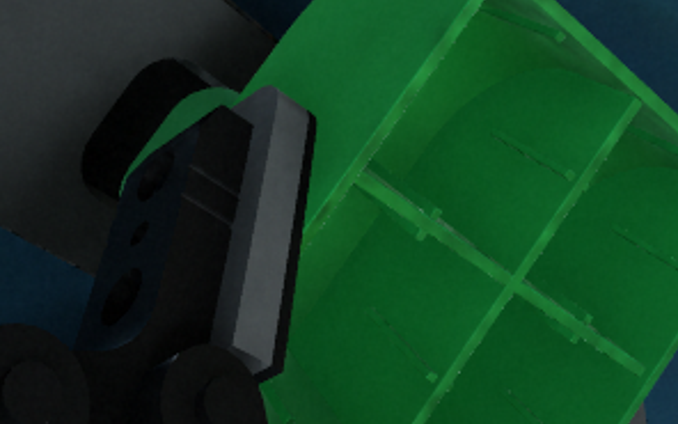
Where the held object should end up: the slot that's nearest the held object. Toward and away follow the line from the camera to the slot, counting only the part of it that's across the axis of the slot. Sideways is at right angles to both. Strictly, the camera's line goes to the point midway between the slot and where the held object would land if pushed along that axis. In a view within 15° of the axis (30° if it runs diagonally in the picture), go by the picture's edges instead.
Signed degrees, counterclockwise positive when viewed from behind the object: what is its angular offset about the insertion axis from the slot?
+2
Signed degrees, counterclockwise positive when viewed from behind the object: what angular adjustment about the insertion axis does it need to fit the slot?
-2
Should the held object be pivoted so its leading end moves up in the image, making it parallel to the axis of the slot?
No
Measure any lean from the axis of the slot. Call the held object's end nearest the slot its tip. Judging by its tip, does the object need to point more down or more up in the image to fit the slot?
down
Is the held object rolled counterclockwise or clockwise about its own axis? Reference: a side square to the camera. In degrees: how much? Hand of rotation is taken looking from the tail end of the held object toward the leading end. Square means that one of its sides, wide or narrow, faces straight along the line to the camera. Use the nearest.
Counterclockwise, 13°
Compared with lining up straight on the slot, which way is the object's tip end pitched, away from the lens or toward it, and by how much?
Away from the lens, 7°
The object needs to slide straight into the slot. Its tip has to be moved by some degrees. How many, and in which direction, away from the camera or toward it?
7 degrees, toward the camera.
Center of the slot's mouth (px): (233, 188)
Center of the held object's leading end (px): (285, 222)
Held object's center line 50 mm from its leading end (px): (413, 359)
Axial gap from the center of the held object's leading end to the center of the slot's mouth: 20.1 mm
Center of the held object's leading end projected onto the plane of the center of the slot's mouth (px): (233, 187)
